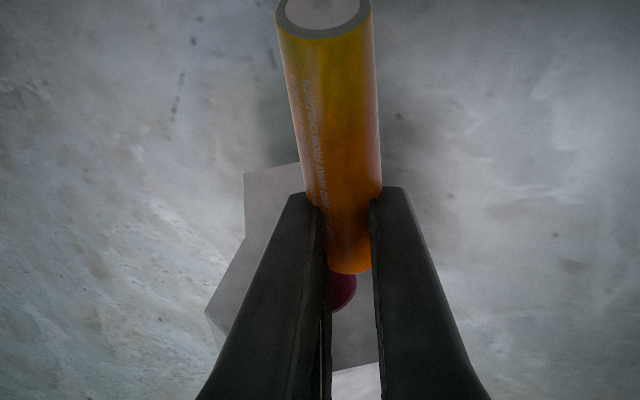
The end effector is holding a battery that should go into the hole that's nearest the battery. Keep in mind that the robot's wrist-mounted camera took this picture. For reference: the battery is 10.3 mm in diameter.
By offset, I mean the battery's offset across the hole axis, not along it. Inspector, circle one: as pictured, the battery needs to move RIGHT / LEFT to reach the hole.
Left

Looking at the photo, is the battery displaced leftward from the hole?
No

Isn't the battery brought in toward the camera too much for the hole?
Yes

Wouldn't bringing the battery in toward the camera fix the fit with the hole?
No

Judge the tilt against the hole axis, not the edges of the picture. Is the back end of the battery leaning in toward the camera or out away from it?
toward

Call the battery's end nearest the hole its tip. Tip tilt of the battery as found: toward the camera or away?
As found, the tip is tilted 4.6° away from the camera.

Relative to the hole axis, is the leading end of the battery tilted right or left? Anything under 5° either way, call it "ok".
ok

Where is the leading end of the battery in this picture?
(351, 251)

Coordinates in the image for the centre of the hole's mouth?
(318, 285)

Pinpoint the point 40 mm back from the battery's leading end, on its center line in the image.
(326, 37)

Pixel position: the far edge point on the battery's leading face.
(346, 225)

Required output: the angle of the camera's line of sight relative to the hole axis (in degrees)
38.0°

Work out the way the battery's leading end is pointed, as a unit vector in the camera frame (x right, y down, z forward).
[0.10, 0.63, 0.77]

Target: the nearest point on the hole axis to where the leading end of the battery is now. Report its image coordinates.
(309, 237)

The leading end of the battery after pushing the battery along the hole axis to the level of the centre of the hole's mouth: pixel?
(357, 299)
